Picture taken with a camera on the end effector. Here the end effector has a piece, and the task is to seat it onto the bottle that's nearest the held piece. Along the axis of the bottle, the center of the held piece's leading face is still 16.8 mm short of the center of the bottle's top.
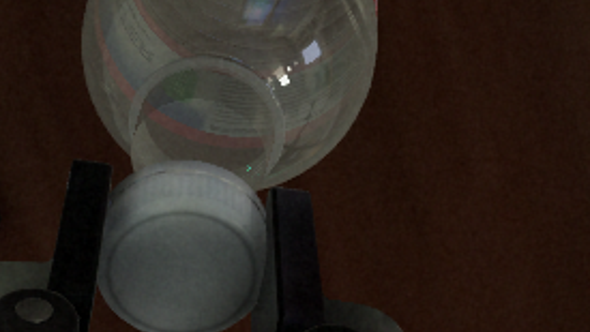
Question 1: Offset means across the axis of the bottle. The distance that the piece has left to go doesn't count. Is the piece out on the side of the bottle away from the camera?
Yes

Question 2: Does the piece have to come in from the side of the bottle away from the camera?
Yes
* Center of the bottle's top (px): [198, 159]
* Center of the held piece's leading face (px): [183, 231]
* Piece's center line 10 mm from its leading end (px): [181, 267]
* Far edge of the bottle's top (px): [183, 214]
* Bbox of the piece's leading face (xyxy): [97, 158, 268, 300]
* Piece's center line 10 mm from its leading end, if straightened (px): [174, 267]
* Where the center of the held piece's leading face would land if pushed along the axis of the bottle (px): [197, 178]
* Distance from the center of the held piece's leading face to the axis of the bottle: 0.42 cm
